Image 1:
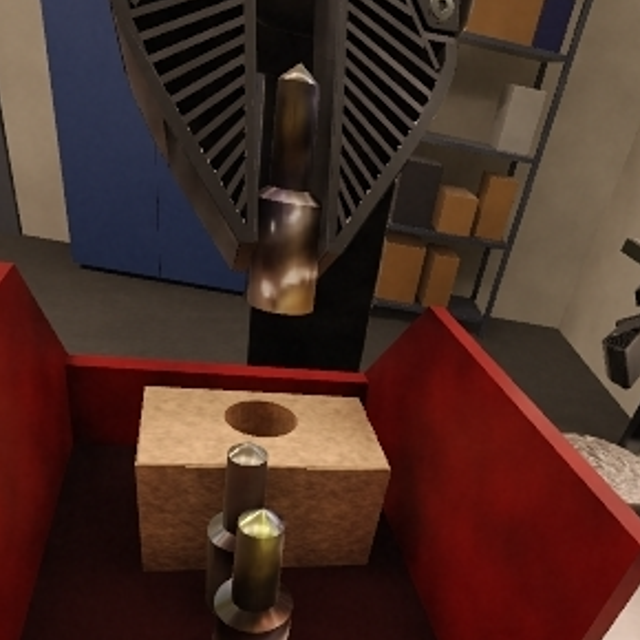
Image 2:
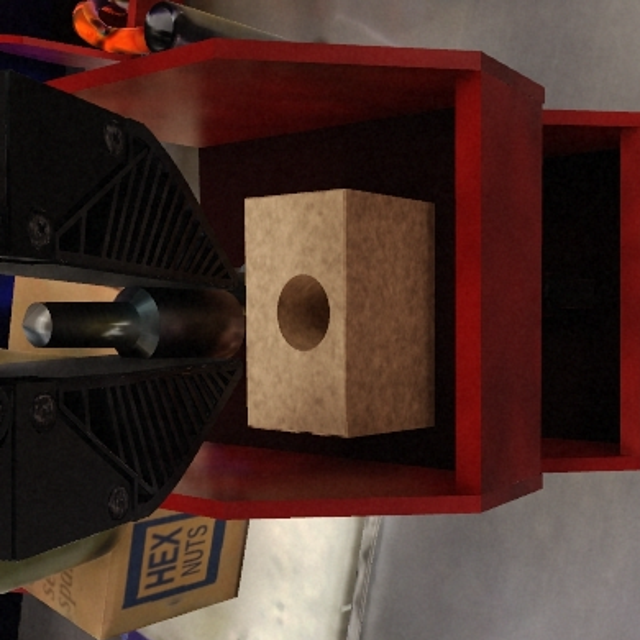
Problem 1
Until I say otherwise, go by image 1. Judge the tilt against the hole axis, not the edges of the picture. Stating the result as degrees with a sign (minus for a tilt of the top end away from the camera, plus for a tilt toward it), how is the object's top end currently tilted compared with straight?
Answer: -5.5°
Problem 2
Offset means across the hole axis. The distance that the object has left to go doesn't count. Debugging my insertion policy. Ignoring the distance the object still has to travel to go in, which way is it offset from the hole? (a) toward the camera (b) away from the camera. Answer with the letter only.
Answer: b
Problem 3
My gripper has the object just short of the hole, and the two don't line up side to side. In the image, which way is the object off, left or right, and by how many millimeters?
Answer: Right, 2 mm
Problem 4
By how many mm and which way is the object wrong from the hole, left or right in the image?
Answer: 2 mm right
